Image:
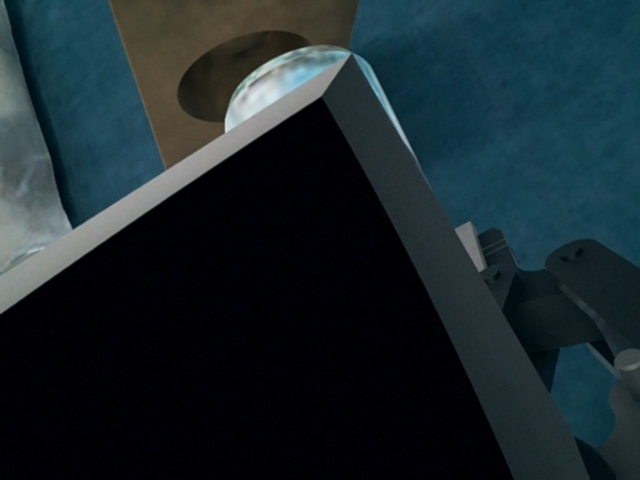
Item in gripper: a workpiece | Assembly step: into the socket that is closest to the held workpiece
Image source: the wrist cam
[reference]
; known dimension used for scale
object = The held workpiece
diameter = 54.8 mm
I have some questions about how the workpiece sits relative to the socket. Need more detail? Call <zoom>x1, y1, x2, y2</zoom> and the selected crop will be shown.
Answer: <zoom>110, 0, 420, 310</zoom>
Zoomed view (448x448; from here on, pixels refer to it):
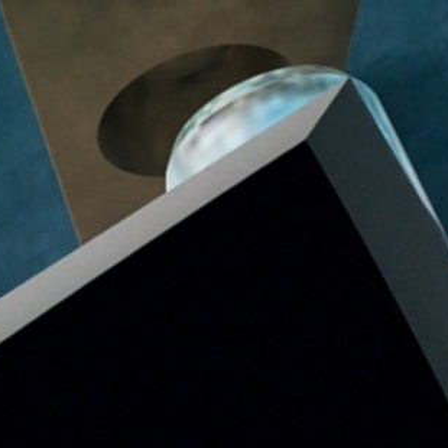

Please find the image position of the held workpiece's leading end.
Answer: [264, 130]

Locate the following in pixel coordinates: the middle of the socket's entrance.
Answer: [200, 116]

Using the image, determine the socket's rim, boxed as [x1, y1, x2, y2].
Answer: [97, 44, 297, 176]

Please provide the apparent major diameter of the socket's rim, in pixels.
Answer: 210

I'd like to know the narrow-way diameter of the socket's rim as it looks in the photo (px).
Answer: 116

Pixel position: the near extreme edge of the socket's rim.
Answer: [172, 57]

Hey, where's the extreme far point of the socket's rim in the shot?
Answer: [222, 163]

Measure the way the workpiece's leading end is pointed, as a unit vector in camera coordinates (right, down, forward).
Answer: [-0.38, -0.89, 0.26]

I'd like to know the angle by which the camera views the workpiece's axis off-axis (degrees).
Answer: 61

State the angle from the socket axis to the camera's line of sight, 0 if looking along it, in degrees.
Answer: 58

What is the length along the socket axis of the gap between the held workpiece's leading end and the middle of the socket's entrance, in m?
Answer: 0.0200

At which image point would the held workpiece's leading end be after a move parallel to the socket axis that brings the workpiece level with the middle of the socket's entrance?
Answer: [236, 63]

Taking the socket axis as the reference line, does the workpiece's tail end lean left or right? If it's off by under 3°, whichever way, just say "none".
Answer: none

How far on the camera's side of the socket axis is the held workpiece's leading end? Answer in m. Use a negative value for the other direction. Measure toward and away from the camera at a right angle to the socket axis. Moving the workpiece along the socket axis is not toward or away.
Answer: +0.0158

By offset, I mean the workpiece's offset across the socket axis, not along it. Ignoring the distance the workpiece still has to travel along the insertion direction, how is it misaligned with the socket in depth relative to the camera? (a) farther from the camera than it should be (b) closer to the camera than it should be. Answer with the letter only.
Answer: b

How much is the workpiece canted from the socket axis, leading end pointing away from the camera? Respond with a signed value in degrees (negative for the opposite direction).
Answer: -1
